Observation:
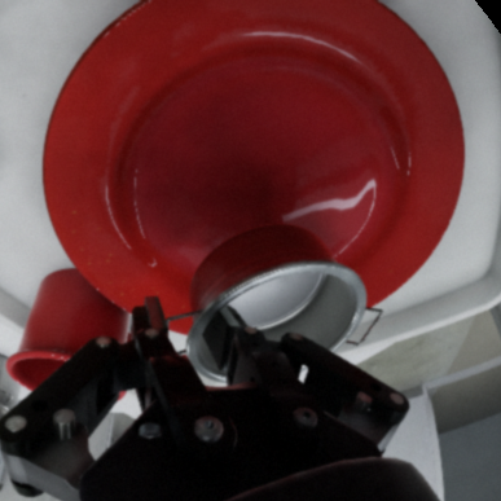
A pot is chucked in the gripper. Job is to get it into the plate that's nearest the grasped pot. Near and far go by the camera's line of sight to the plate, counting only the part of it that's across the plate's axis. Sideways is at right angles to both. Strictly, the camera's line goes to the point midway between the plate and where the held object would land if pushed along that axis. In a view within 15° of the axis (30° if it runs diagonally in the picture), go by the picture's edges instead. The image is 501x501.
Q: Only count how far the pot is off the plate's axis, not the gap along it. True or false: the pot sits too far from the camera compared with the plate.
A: True

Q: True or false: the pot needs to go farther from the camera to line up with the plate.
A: False

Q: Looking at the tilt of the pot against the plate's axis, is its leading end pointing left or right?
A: Left

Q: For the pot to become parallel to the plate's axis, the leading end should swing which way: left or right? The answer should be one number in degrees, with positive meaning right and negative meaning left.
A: 10
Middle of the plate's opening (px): (282, 213)
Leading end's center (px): (260, 282)
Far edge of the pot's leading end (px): (272, 322)
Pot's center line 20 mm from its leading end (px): (271, 309)
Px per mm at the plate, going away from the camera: 1.4
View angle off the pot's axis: 50°
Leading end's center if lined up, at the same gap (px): (292, 239)
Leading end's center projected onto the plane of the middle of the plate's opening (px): (255, 255)
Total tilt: 10°
